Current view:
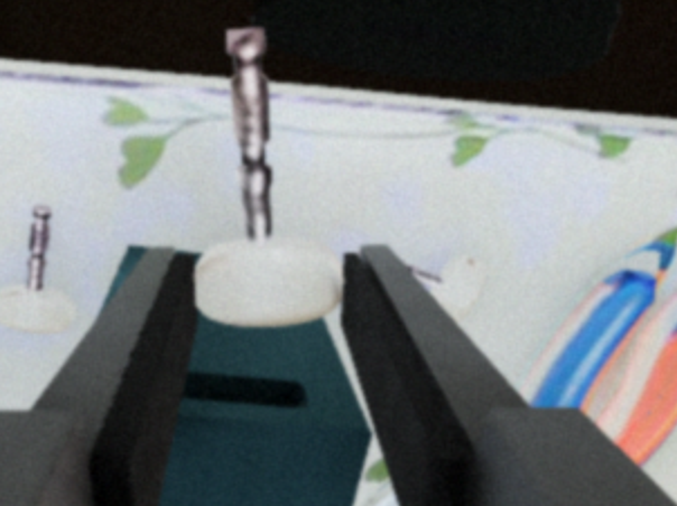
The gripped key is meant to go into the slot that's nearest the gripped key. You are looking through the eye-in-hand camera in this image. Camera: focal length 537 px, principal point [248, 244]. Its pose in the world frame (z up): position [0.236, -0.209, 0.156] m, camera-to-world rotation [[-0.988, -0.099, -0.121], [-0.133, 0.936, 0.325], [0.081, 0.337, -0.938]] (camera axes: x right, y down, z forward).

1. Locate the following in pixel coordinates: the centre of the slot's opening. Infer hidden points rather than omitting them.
[239, 389]
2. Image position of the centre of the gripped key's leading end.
[271, 320]
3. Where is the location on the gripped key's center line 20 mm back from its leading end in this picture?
[263, 201]
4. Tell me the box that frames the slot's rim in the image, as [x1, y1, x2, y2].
[168, 369, 310, 409]
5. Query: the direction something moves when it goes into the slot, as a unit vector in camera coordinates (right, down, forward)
[-0.15, 0.93, 0.32]
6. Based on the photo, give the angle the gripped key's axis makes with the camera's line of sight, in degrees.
62°
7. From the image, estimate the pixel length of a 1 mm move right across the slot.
5.4
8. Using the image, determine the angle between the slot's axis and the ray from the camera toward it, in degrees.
56°
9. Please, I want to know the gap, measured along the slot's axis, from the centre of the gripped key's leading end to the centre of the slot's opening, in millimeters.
19 mm
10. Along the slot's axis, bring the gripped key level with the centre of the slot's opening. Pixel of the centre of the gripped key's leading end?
[253, 417]
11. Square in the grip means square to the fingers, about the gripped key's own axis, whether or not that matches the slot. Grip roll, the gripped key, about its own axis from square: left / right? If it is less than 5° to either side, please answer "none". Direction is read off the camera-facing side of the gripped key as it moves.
none
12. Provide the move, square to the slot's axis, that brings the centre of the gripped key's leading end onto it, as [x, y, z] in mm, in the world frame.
[2.0, 0.0, -7.9]
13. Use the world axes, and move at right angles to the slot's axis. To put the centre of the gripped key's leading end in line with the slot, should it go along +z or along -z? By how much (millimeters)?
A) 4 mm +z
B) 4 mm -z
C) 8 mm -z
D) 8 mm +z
C
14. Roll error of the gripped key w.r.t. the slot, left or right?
Left
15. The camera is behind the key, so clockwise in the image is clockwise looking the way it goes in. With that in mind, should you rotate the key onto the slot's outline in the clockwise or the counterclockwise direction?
Rotate it in the counterclockwise direction.
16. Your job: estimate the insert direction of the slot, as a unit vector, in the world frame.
[0.01, 1.00, 0.00]
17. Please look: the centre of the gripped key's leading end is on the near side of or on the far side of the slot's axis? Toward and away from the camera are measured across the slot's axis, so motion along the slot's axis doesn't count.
Near side
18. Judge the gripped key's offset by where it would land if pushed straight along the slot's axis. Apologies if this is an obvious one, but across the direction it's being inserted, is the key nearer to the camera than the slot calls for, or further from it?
nearer
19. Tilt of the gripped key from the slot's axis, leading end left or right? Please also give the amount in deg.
Right, 12°
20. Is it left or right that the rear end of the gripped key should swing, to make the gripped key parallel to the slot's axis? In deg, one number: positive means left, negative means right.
-12
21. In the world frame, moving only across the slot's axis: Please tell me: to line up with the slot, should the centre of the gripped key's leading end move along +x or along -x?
+x
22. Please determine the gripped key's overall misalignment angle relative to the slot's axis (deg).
13°
